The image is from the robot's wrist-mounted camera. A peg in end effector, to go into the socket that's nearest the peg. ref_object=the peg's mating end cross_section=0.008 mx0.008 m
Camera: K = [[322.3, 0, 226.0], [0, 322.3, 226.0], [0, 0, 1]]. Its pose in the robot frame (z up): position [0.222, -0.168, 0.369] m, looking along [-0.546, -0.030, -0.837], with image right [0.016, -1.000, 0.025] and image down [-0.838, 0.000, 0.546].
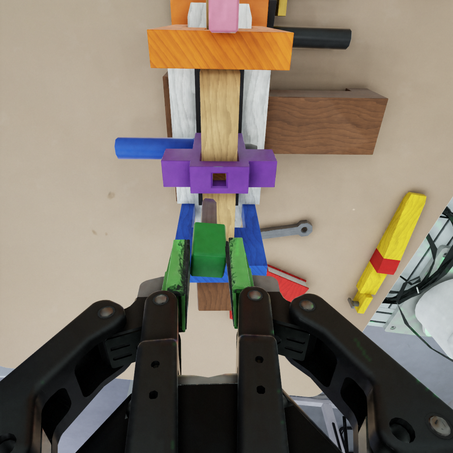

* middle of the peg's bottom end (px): (208, 201)
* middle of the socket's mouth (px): (219, 180)
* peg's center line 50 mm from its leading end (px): (208, 264)
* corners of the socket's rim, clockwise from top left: (211, 173), (227, 173), (227, 187), (211, 187)
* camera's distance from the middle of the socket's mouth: 19.9 cm
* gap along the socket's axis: 14.3 mm
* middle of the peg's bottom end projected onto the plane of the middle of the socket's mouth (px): (209, 190)
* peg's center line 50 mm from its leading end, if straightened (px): (206, 255)
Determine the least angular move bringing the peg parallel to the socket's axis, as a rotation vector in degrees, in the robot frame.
[-1, 7, 0]
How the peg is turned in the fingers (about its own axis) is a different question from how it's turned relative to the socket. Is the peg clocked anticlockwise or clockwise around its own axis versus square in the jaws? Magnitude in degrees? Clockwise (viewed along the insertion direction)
clockwise, 6°
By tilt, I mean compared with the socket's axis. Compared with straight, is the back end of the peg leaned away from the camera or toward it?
Away from the camera
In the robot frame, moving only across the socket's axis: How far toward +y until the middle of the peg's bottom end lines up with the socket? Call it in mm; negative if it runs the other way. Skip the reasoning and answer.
-6.3
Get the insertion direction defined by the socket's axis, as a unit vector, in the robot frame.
[0.00, 0.00, -1.00]
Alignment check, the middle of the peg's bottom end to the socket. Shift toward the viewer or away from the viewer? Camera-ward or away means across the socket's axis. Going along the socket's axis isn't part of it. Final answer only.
toward
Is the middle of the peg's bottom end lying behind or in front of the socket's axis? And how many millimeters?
behind, 7.1 mm
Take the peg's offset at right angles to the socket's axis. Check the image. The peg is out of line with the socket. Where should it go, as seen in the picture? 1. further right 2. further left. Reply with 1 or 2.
1
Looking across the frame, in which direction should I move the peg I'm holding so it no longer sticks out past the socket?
To the right.
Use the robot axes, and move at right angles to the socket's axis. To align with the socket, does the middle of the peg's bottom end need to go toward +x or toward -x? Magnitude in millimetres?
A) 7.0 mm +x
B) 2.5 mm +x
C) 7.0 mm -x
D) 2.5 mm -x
A
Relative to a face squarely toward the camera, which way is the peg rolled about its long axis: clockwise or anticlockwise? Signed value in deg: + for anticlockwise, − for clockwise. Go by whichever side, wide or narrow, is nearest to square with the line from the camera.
-5
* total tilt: 7°
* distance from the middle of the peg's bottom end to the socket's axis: 9.4 mm
